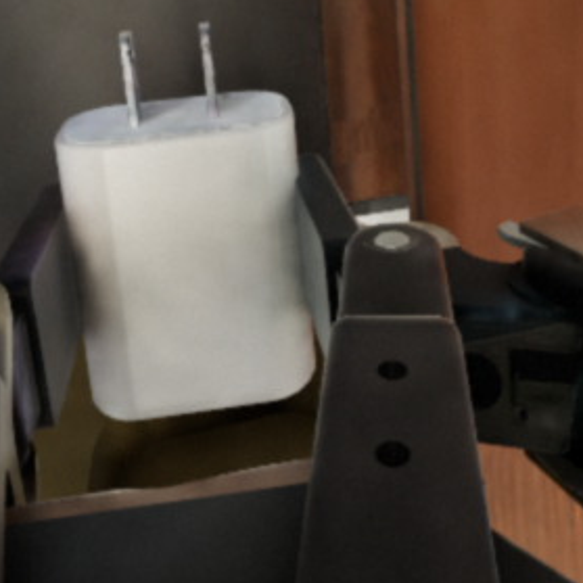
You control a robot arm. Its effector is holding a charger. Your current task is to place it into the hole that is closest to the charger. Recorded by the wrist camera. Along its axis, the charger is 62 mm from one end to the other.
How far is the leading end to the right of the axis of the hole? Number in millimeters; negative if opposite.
3
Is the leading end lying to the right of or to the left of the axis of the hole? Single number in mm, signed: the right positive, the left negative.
3
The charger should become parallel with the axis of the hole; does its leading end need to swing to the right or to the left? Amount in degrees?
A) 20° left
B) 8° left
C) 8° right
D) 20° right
C
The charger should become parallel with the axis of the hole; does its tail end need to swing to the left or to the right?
Left
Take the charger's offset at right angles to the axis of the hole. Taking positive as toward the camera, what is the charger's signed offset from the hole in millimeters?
-5 mm
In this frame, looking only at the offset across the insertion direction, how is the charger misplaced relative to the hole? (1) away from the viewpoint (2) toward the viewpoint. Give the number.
1
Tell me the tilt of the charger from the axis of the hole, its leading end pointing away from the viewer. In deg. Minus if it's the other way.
-8
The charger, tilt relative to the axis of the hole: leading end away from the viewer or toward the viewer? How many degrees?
Toward, 8°
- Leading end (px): (205, 368)
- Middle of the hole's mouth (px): (209, 444)
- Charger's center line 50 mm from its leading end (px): (173, 98)
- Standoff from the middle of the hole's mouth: 11 mm
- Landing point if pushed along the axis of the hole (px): (218, 415)
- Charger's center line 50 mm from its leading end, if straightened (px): (134, 120)
